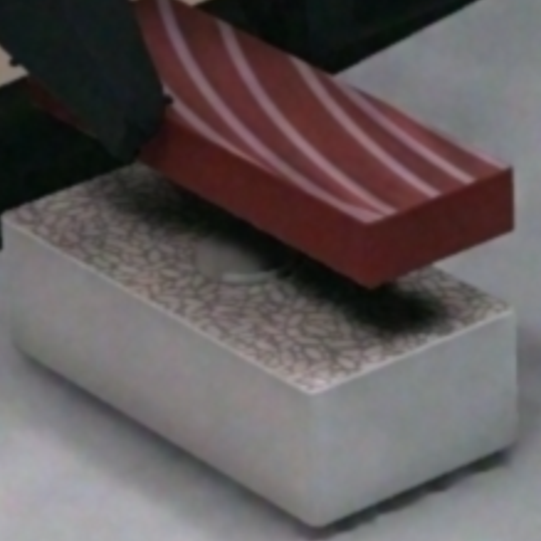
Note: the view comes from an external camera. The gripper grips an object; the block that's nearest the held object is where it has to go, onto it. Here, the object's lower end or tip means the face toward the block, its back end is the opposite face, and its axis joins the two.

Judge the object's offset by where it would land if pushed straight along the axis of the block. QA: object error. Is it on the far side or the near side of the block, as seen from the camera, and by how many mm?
Far side, 2.6 mm
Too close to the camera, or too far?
Too far.
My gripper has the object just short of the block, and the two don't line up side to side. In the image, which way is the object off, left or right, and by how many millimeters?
Right, 2.6 mm
